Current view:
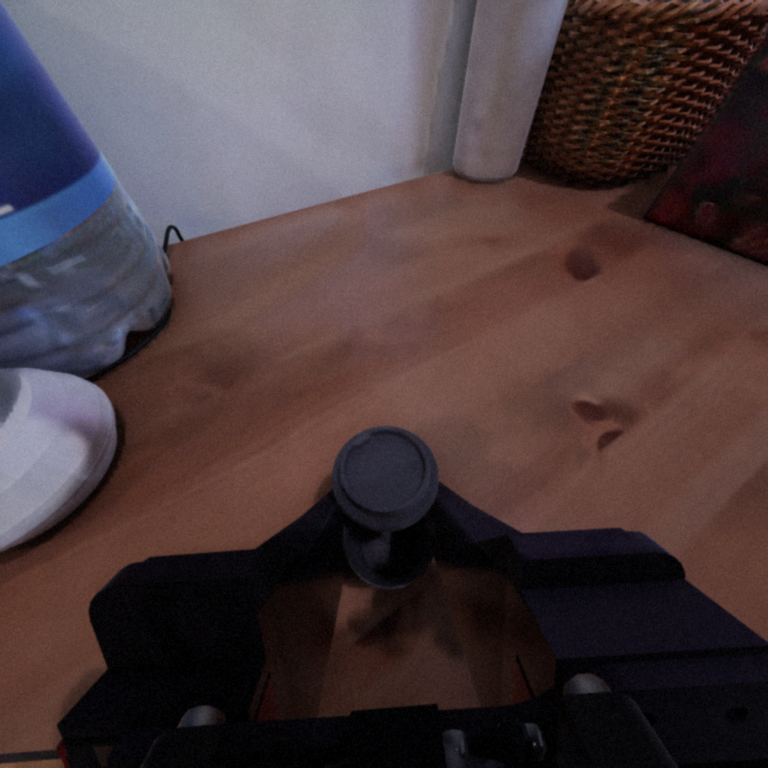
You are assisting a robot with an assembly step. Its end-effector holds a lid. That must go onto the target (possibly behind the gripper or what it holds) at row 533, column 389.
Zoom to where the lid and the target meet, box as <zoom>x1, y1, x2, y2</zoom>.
<zoom>220, 310, 560, 650</zoom>
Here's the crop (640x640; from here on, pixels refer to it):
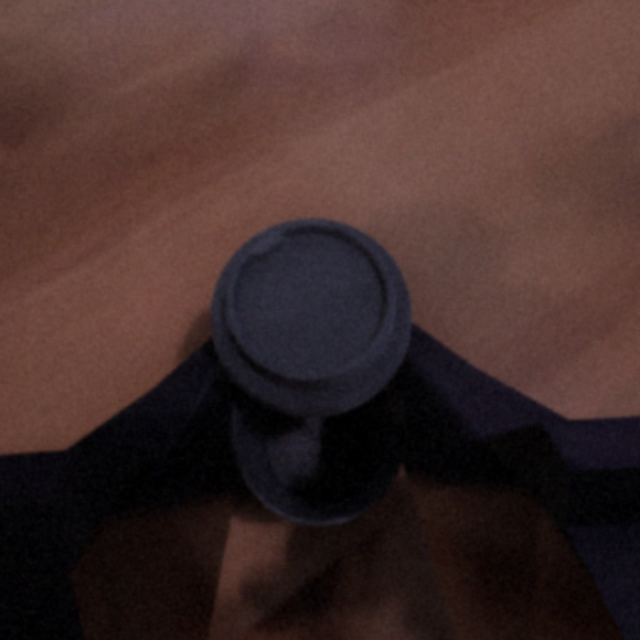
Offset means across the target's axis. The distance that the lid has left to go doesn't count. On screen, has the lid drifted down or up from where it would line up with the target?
Up
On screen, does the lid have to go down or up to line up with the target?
Down
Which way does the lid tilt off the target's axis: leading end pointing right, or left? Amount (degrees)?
1° right
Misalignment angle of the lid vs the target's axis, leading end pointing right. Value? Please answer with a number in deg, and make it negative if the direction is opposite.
1
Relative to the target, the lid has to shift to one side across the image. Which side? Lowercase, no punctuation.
right
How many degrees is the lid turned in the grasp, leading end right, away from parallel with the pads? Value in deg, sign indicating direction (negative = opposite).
0
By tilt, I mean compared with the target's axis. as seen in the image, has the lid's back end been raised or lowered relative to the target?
it's been raised.
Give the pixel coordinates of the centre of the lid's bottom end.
(310, 311)
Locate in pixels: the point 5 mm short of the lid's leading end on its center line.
(310, 299)
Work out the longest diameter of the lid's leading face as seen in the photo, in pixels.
200
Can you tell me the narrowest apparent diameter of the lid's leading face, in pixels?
192
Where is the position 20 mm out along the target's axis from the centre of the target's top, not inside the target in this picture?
(318, 398)
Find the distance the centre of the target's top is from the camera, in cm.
11.1 cm
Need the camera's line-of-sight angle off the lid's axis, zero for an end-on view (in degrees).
23
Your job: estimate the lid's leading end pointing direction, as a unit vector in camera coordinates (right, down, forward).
[0.03, 0.63, 0.77]
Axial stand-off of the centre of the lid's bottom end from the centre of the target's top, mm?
Hard to tell when looking along the axis: probably 0 to 9 mm. A look from the side would help.
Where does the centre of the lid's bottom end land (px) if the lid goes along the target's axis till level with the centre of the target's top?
(311, 319)
